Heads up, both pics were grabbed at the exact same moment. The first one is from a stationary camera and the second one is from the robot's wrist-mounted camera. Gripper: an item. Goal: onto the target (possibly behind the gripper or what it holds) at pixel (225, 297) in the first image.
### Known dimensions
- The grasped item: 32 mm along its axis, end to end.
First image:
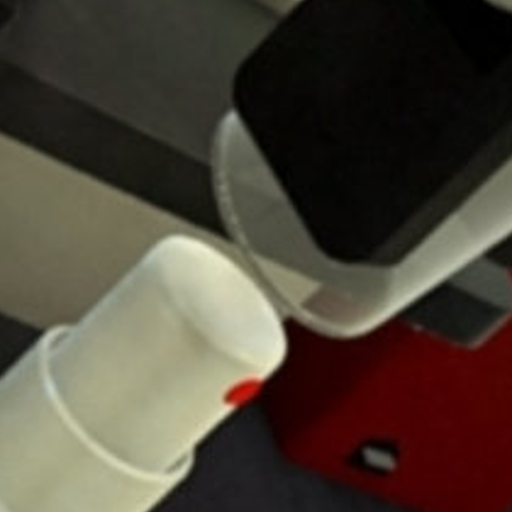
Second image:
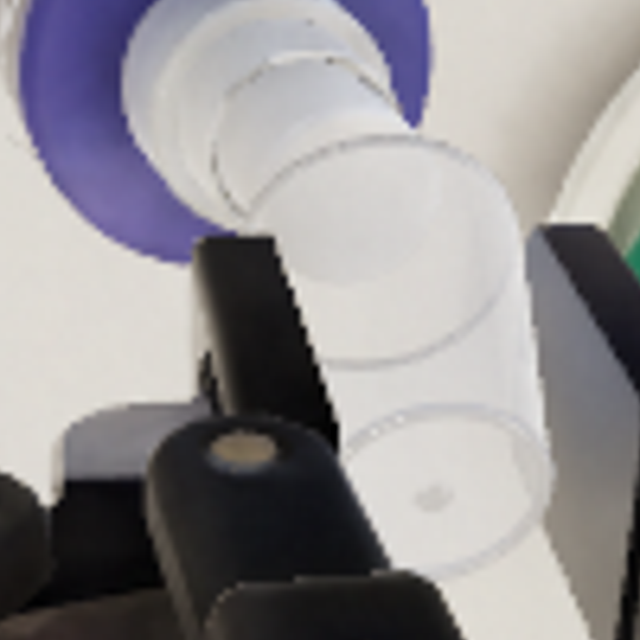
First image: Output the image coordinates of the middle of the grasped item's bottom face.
[305, 216]
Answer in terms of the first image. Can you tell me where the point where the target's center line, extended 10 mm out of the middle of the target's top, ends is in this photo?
[290, 234]
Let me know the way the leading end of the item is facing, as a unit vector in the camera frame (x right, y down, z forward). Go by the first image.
[-0.73, 0.48, 0.49]
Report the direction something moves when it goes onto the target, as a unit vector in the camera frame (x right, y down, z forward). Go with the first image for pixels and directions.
[-0.67, 0.70, 0.26]
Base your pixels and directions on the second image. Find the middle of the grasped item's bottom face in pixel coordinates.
[375, 253]
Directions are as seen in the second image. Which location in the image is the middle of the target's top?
[353, 201]
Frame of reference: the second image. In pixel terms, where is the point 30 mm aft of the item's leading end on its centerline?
[431, 486]
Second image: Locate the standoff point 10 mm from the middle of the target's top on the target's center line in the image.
[384, 234]
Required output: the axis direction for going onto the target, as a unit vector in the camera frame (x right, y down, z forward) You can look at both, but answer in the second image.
[-0.11, -0.24, 0.96]
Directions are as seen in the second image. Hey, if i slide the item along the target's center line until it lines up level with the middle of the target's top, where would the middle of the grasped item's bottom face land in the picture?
[335, 208]
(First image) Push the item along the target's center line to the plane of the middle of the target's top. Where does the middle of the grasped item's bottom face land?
[218, 300]
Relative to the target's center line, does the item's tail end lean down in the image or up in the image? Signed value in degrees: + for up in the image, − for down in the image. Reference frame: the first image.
-12
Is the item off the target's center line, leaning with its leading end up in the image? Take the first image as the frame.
Yes
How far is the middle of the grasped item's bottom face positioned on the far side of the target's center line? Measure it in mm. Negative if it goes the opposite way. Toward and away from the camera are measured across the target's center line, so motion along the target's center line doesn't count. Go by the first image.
-2
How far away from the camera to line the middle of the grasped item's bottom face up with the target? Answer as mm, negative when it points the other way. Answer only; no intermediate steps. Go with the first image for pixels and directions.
2
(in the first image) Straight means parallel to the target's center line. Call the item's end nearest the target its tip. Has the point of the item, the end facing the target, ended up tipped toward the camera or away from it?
Away from it
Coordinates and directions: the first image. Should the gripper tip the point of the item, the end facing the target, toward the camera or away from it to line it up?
Toward the camera
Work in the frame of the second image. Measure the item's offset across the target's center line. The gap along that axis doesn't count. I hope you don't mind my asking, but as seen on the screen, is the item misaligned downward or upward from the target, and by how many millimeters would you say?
Downward, 1 mm
